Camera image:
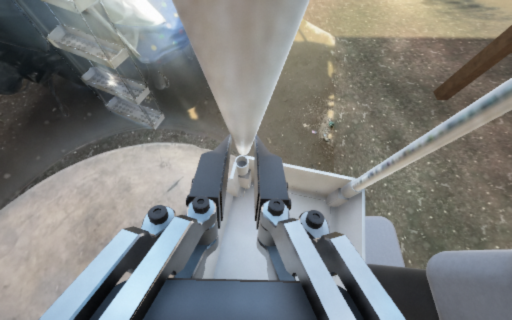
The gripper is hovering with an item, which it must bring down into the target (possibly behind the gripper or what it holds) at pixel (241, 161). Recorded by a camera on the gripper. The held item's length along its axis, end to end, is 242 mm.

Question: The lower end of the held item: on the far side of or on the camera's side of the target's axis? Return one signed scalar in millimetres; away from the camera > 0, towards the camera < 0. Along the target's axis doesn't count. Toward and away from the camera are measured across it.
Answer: 0.1
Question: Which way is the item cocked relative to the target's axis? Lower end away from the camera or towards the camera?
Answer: Away
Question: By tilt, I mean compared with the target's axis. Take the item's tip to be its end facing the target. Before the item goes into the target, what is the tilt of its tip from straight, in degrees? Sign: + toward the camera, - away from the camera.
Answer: -22°
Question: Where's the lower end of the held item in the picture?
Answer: (243,149)
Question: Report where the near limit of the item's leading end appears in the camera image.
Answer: (243,155)
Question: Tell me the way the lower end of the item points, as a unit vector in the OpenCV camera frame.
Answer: [-0.06, 0.02, 1.00]
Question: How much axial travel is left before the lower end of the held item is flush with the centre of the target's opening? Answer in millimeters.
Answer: Can't tell exactly at this size: about 18 to 47 mm. A closer look would help.
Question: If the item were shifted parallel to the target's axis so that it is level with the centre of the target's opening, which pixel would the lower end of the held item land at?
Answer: (243,161)
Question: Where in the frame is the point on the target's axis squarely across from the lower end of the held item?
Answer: (241,149)
